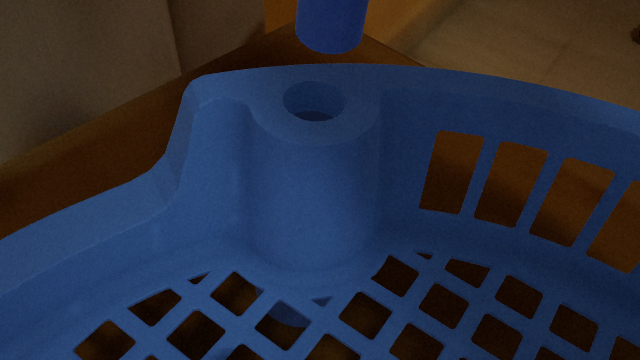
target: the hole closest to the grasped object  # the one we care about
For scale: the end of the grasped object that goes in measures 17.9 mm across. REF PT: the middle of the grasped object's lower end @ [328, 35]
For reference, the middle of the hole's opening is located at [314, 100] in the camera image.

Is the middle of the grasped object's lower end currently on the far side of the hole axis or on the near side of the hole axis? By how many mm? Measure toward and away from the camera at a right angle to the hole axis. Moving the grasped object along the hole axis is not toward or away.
1.3 mm to the far side

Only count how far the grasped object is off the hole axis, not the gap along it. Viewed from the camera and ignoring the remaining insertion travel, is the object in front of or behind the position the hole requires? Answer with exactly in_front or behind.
behind

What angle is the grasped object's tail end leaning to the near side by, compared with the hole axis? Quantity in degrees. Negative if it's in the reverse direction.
3

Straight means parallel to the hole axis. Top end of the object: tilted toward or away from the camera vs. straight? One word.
toward

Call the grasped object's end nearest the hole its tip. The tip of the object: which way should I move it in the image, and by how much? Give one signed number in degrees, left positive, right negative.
-2°

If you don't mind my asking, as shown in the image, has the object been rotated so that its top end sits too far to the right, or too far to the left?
Its top end sits 2° too far to the right.

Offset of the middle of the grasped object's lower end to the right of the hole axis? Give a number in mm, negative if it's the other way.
2.5

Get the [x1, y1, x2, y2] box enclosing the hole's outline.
[283, 81, 345, 121]

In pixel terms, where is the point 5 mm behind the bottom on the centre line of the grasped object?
[330, 19]

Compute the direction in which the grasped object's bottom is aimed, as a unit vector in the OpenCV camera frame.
[-0.10, 0.63, 0.77]

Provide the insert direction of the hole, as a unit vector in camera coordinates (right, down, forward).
[-0.06, 0.68, 0.73]

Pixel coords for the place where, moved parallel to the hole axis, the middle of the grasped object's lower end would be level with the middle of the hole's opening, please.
[323, 98]

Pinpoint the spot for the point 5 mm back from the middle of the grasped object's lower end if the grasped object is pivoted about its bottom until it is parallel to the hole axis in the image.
[329, 18]
